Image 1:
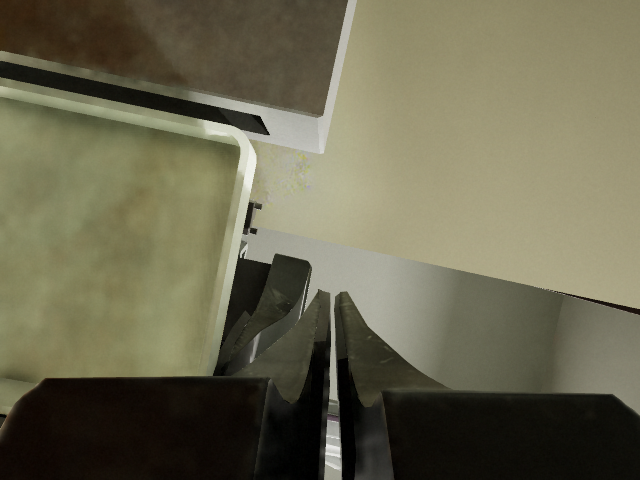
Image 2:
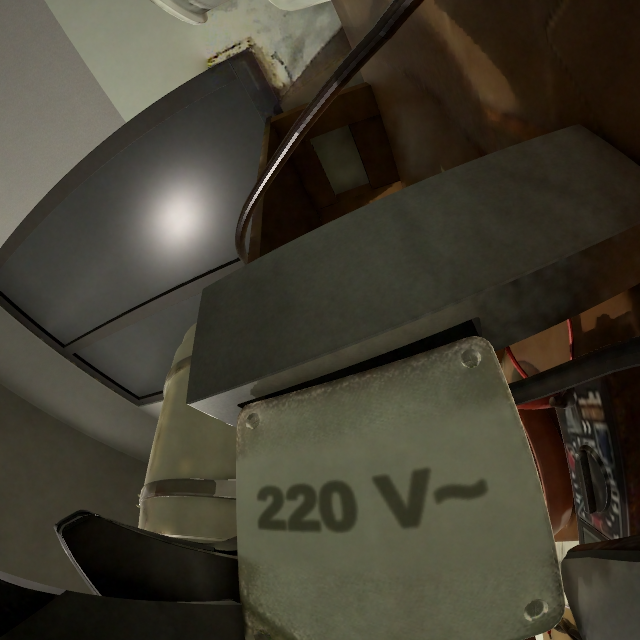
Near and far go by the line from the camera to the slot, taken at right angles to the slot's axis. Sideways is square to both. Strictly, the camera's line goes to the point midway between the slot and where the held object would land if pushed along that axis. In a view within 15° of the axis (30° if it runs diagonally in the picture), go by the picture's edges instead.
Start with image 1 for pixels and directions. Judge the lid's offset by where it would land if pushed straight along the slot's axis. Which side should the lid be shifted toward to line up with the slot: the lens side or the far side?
the lens side

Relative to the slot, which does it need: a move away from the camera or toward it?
toward
